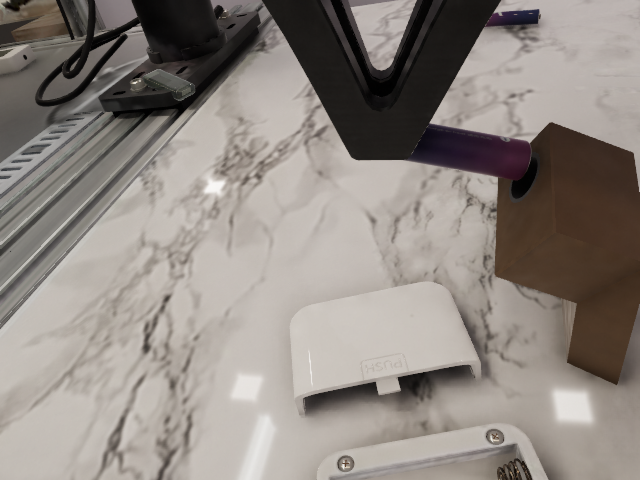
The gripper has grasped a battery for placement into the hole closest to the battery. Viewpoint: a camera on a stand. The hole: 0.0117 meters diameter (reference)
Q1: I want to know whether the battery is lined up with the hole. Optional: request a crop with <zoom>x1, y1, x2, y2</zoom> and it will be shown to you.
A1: <zoom>370, 60, 560, 250</zoom>
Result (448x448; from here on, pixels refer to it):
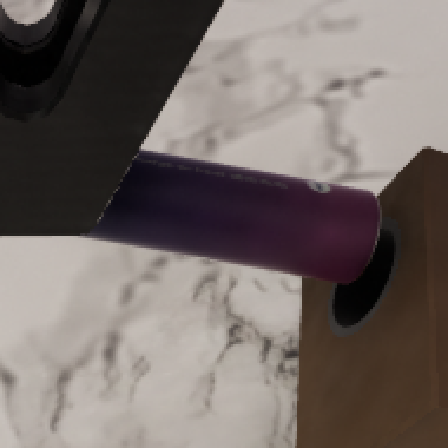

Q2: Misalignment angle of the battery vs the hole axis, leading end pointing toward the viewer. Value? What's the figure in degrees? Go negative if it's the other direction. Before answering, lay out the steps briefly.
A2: If it were straight, the battery would be seen about 66° from end-on
It's seen about 69° from end-on
Its back end leans 69 - 66 = 3° away from the viewer, so its leading end points toward the viewer
So: 3

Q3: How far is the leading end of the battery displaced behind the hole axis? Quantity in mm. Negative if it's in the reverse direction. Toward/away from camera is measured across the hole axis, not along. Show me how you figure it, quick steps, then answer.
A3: Leading end at [363, 238], hole at [363, 277]
Gap along the axis ≈ 3.2 mm
Pushed straight in, it lands at [389, 248]
Its miss has a component of 11.8 px toward the viewer
Scale that way ≈ 4.03 px/mm
Offset = 11.8 / 4.03 = 2.9 mm
So: -2.9

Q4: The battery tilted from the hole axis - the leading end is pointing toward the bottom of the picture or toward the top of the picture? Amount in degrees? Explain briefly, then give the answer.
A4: Leading end at [363, 238]
20 mm back along its center line: [181, 206]
If it were straight, that would be at [192, 177]
The difference has a component of 31.0 px toward the bottom of the picture
At about 9.72 px/mm, that's 31.0 / 9.72 = 3.2 mm
Its back end leans asin(3.2 / 20) = 9° that way, so its leading end points toward the top of the picture
So: Up, 9°

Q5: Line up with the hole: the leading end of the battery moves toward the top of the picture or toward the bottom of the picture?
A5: Down

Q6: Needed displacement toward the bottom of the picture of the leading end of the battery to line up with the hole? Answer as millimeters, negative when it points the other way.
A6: 3.9
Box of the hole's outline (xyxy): [333, 227, 395, 326]
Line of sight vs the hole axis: 65°
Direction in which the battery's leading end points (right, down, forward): [0.98, 0.17, 0.02]
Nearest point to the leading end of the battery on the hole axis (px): [337, 268]
